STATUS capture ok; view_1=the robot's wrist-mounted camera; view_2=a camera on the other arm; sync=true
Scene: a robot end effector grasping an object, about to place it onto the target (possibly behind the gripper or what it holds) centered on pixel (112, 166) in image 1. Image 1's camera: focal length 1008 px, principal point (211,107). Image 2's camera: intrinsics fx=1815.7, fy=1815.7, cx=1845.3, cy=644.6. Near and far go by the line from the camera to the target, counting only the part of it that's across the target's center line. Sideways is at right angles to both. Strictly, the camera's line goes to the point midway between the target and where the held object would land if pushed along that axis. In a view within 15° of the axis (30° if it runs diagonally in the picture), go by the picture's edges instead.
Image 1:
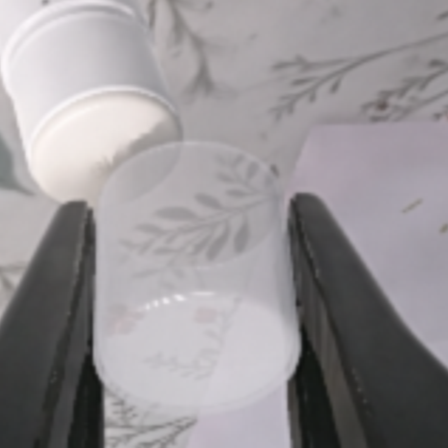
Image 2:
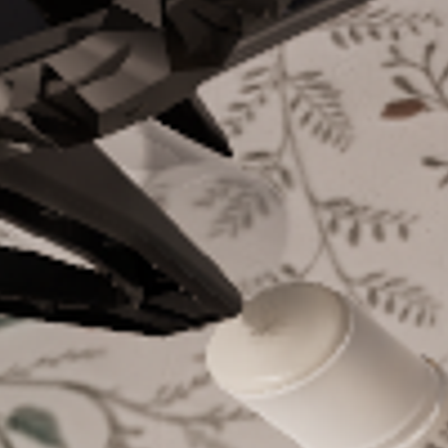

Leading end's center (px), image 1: (191,208)
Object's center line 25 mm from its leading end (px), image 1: (197,360)
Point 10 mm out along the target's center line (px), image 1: (128,217)
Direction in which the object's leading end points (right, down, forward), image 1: [-0.04, -0.65, 0.76]
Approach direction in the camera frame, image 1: [-0.29, -0.66, 0.69]
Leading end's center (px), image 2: (214,243)
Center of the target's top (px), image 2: (264,326)
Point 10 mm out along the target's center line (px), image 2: (213,287)
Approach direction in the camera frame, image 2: [0.06, 0.47, 0.88]
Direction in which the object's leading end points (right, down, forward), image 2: [0.03, 0.24, 0.97]
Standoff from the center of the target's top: 11.1 mm
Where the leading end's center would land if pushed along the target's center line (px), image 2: (270,287)
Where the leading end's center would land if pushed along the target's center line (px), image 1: (170,153)

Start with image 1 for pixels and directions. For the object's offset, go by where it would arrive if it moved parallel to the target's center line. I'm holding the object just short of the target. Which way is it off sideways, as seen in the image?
Right.

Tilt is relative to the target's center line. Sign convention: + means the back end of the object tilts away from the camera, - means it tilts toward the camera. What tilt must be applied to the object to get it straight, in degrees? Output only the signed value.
+5

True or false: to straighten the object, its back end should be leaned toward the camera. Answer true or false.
false

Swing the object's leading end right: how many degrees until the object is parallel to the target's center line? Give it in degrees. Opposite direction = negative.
-13

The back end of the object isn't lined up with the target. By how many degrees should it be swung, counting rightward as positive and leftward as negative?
+13°

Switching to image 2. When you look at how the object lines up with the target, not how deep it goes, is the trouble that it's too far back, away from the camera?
Yes
